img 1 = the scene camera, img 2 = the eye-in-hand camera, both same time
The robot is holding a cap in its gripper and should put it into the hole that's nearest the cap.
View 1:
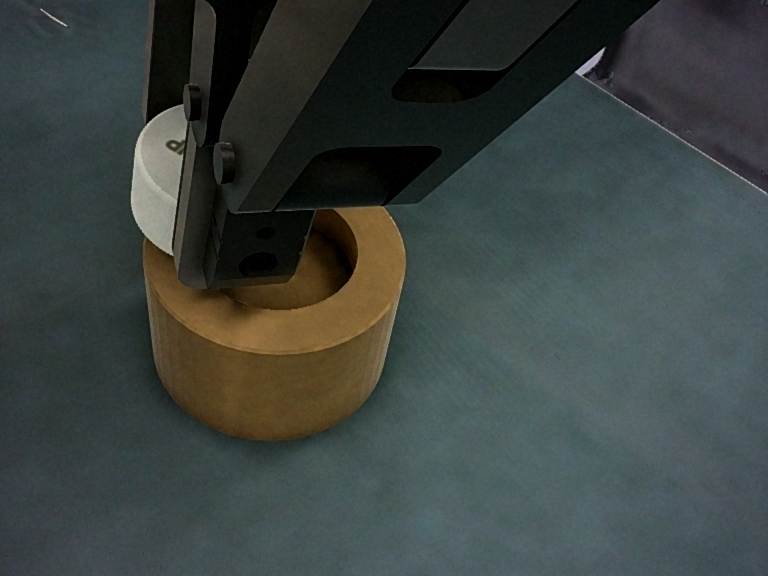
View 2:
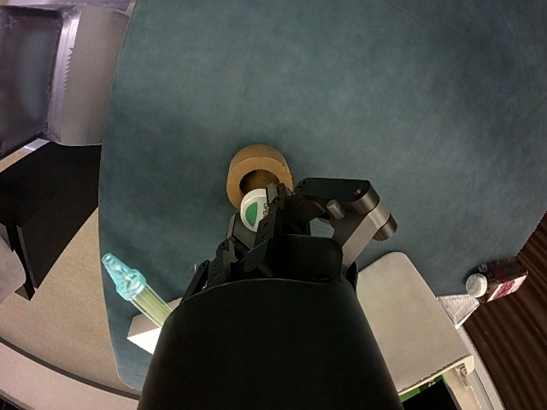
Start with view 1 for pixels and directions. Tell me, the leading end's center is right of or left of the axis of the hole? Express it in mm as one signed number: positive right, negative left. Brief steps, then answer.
Leading end at (212,205), hole at (277,246)
Gap along the axis ≈ 4.2 mm
Pushed straight in, it lands at (213,220)
Its miss has a component of 64.9 px left
Scale that way ≈ 5.09 px/mm
Offset = 64.9 / 5.09 = 12.8 mm
Final answer: -12.8
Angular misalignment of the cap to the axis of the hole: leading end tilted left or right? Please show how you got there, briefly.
Leading end at (212,205)
10 mm back along its center line: (218,169)
If it were straight, that would be at (212,167)
The difference has a component of 6.7 px right
At about 5.42 px/mm, that's 6.7 / 5.42 = 1.2 mm
Its rear end leans asin(1.2 / 10) = 7° that way, so its leading end points left
Final answer: left
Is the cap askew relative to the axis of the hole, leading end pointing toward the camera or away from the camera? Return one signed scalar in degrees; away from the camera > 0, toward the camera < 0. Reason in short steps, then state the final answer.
If it were straight, the cap would be seen about 45° from end-on
It's seen about 42° from end-on
Its rear end leans 45 - 42 = 3° toward the camera, so its leading end points away from the camera
Final answer: 3
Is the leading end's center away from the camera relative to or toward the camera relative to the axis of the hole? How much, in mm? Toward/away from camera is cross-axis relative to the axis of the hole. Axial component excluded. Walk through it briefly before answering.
View 1: leading end at (212,205), hole at (277,246)
View 2: leading end at (260,207), hole at (259,188)
Let g be the gap along the axis, d the offset away from view 1's camera, and s the offset to the right in view 1
s ≈ -12.7 mm
In view 1 it looks 7.2 mm out along the axis: 0.68 g + 0.73 d + 0.04 s = 7.2
In view 2 it looks -0.8 mm across the axis (right is positive): -0.91 d - 0.41 s = -0.8
Solving: g = 4.2 mm, d = 6.6 mm
Final answer: away, 6.6 mm
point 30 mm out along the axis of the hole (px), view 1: (285,127)
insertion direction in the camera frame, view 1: [-0.14, 0.64, 0.75]
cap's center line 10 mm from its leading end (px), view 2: (261,212)
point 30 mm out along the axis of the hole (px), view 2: (261,208)
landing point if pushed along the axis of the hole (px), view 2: (260,204)
